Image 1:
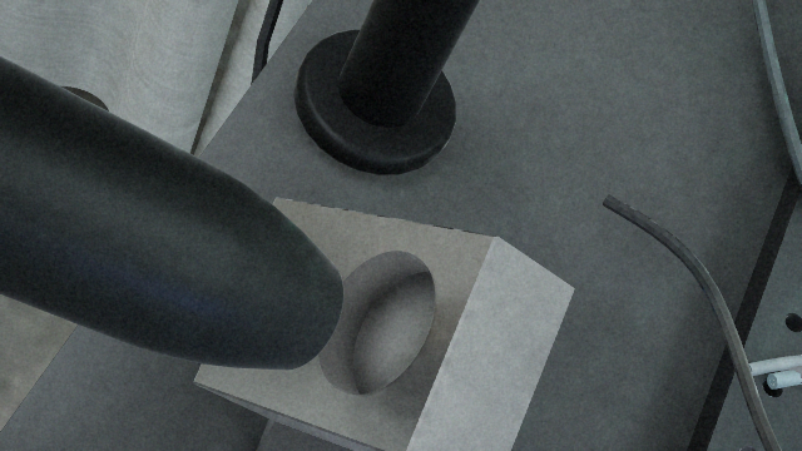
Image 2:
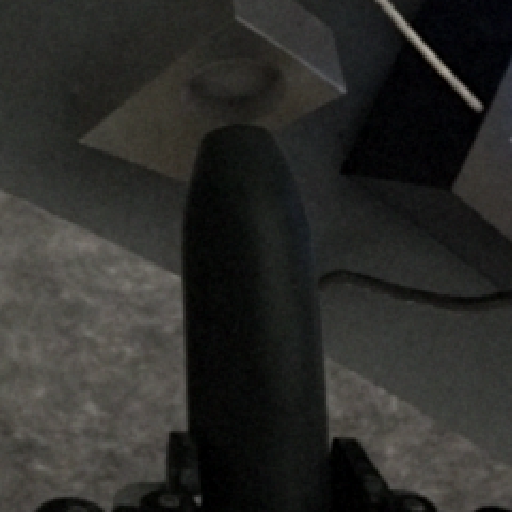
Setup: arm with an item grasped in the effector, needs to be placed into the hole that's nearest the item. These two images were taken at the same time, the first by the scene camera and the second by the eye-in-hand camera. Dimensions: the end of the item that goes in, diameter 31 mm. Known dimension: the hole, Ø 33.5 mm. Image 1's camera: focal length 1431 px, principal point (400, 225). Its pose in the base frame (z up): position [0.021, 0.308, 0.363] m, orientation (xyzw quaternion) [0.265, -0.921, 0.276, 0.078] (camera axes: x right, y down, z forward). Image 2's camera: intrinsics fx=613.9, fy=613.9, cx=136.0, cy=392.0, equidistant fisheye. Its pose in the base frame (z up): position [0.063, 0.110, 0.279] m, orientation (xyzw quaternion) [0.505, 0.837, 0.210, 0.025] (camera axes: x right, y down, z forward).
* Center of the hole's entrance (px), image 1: (375, 321)
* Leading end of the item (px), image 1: (307, 315)
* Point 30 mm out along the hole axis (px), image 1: (278, 266)
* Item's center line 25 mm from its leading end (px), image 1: (216, 274)
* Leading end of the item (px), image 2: (237, 141)
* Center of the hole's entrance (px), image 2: (235, 93)
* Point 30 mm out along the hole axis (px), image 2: (244, 173)
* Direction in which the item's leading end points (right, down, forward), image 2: [-0.03, -0.99, 0.12]
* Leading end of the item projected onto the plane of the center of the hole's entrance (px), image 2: (233, 107)
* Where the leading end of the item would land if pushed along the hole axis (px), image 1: (349, 338)
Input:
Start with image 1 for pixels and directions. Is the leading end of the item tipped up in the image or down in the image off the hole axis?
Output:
Up
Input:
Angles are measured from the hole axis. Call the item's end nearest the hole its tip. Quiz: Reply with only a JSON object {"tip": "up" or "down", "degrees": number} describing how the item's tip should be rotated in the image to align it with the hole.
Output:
{"tip": "down", "degrees": 3}
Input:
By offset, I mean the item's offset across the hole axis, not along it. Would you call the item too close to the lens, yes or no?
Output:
No
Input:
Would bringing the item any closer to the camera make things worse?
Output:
No
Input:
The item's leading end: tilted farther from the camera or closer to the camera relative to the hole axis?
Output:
Closer
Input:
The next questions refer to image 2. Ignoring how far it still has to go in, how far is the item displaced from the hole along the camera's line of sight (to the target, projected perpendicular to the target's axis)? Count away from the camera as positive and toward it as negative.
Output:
+7.5 mm
